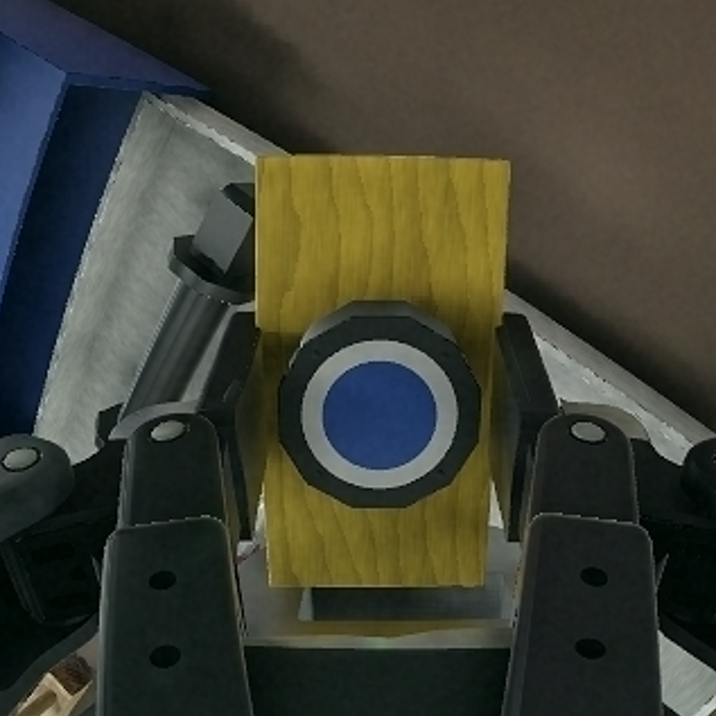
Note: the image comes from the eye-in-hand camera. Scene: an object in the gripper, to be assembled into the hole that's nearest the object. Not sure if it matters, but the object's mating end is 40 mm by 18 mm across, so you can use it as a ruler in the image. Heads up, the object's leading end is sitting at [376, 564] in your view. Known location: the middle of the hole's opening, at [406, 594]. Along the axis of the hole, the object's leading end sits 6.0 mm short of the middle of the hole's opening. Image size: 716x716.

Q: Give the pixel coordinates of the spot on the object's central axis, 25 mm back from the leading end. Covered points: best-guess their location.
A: [377, 444]
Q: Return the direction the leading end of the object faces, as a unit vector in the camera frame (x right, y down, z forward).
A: [-0.03, 0.95, 0.32]
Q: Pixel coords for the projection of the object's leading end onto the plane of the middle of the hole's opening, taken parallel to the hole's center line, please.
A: [377, 590]
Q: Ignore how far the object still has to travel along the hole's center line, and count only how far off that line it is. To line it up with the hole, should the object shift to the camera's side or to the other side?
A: the camera's side
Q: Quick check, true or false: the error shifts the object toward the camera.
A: False
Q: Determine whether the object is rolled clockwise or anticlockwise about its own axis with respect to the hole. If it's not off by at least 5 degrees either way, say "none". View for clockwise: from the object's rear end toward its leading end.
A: none
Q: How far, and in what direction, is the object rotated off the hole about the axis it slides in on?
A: 3 degrees counterclockwise
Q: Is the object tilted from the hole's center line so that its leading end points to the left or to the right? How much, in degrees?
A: 1 degree left
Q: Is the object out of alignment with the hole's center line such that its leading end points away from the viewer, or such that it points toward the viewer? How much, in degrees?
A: 1 degree away
